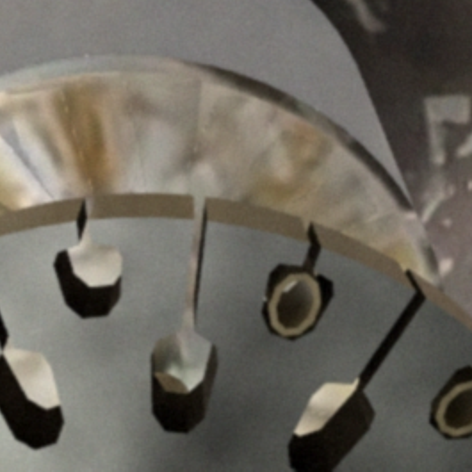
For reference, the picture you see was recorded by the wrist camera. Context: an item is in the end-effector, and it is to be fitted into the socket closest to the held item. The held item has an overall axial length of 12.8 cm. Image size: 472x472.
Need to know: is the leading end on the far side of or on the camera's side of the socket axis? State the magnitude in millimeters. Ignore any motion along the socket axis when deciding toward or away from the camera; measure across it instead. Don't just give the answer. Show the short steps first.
Leading end at (159, 403), socket at (124, 349)
Gap along the axis ≈ 10.2 mm
Pushed straight in, it lands at (159, 371)
Its miss has a component of 21.5 px away from the camera
Scale that way ≈ 3.96 px/mm
Offset = 21.5 / 3.96 = 5.4 mm
Final answer: 5.4 mm to the far side
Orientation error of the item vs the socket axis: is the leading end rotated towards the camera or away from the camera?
away
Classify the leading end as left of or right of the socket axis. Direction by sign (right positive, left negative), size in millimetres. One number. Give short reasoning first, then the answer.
Leading end at (159, 403), socket at (124, 349)
Gap along the axis ≈ 10.2 mm
Pushed straight in, it lands at (159, 371)
Its miss has a component of 35.0 px right
Scale that way ≈ 4.82 px/mm
Offset = 35.0 / 4.82 = 7.3 mm
Final answer: 7.3
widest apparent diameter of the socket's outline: 122 px
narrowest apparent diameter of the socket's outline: 100 px
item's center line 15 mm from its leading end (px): (157, 436)
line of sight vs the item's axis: 24 degrees
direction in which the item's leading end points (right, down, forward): [0.00, -0.15, 0.99]
